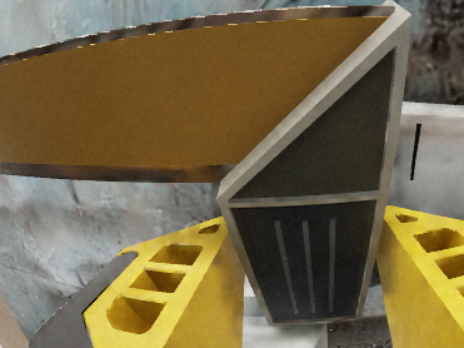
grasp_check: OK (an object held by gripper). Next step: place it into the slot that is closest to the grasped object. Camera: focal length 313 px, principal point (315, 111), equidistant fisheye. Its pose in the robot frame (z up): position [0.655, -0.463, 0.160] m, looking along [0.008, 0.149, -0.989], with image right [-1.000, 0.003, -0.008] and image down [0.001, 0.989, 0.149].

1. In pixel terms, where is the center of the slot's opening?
(246, 310)
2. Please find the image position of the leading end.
(313, 309)
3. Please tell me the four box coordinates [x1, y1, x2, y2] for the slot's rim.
[199, 293, 293, 327]
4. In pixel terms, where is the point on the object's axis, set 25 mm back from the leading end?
(311, 286)
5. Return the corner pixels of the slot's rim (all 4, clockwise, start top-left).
(207, 293), (293, 297), (291, 327), (199, 321)
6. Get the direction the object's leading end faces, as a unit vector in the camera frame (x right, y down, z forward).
[0.03, 0.85, 0.53]
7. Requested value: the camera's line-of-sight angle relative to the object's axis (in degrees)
22
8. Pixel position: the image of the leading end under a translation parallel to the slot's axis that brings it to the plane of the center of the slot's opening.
(314, 312)
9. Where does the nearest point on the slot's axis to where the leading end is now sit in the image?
(245, 307)
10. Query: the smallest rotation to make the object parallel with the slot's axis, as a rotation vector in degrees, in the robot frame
[8, 1, 1]
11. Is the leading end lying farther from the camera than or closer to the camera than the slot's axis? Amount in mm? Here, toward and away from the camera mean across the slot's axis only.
10.0 mm closer
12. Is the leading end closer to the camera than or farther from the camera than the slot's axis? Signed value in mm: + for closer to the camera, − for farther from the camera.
10.0
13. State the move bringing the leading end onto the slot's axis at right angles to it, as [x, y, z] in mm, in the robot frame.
[31.2, 1.5, -0.7]
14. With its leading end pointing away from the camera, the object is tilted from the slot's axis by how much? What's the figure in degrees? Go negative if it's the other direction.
8
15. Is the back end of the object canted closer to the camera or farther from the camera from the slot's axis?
Closer
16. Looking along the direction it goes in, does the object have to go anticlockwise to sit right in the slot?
No
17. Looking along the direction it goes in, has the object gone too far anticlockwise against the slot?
Yes
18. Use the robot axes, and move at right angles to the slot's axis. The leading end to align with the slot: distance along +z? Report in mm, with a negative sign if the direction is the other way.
-0.7
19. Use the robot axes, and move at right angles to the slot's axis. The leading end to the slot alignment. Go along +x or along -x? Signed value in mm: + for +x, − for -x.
31.2
